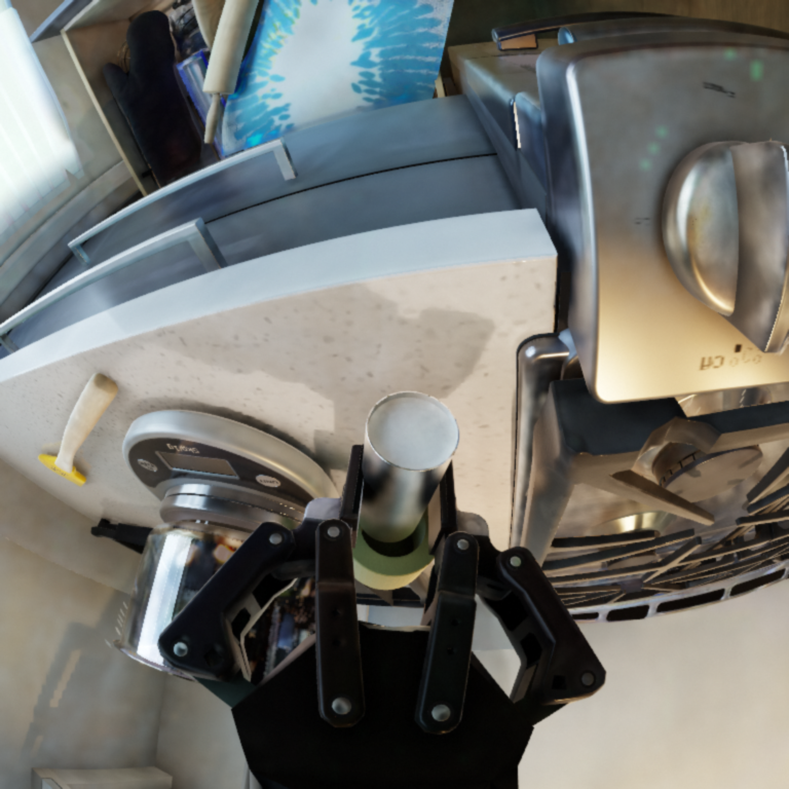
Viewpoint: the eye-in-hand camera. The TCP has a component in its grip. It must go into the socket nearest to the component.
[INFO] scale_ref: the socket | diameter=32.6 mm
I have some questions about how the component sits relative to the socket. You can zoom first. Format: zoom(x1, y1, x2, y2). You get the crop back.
zoom(290, 370, 490, 570)
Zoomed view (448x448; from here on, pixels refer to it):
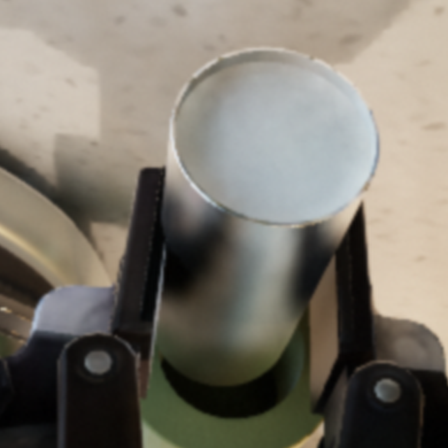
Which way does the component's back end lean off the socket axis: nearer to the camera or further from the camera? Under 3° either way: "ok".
ok
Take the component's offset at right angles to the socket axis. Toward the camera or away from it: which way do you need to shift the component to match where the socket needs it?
Toward
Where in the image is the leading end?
(220, 320)
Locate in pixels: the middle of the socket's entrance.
(232, 348)
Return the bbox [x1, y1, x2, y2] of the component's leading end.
[151, 258, 289, 385]
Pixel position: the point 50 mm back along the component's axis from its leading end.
(250, 221)
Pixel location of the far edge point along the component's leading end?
(241, 261)
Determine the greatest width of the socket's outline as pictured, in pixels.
147 px
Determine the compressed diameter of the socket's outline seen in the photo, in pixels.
136 px
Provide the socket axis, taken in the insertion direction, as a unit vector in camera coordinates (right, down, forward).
[-0.12, 0.60, 0.79]
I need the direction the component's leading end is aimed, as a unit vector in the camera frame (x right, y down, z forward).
[-0.12, 0.60, 0.79]
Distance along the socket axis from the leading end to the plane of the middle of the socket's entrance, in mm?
1.6 mm
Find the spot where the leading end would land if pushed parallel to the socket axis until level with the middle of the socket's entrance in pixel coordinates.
(220, 322)
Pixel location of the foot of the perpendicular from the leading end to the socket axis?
(232, 346)
